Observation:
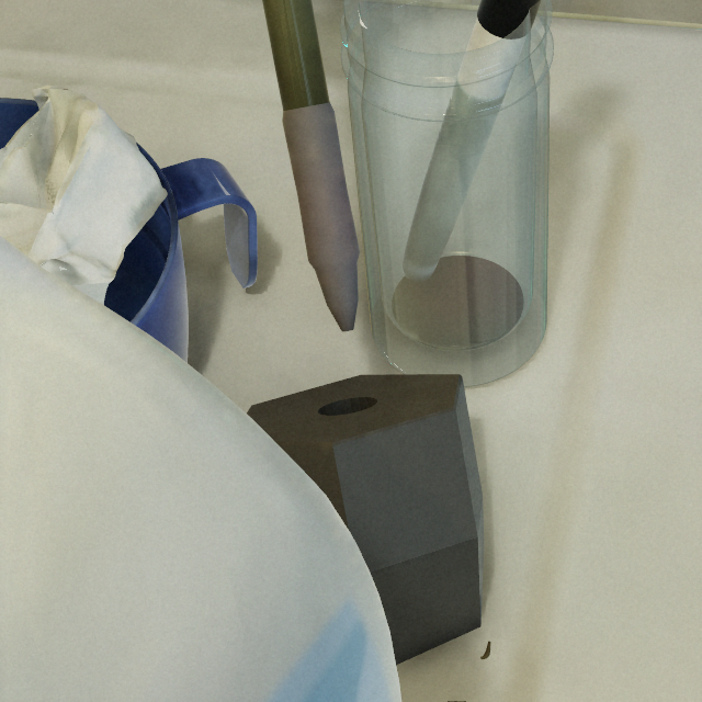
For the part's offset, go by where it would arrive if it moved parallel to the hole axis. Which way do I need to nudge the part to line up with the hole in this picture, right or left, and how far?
Left, 3.0 mm

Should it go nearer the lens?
Yes

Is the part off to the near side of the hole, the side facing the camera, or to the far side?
far

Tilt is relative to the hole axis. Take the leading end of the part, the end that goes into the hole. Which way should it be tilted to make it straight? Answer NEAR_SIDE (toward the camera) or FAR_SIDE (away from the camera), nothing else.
FAR_SIDE

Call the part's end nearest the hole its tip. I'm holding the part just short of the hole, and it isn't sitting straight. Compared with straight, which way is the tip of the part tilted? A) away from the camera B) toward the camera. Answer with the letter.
B

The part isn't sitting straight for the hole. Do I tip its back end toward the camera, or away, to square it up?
Toward
